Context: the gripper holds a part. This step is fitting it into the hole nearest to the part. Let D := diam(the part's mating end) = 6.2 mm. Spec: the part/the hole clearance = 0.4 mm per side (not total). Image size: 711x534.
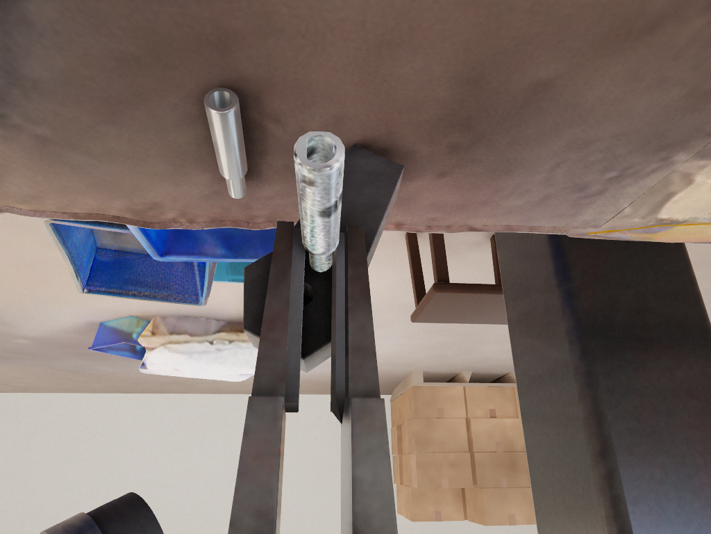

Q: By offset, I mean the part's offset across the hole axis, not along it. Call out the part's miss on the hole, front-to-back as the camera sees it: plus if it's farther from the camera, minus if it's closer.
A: +6.8 mm
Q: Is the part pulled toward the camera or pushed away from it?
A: pushed
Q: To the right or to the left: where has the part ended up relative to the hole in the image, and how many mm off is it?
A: To the right, 6.3 mm
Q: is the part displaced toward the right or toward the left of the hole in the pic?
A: toward the right
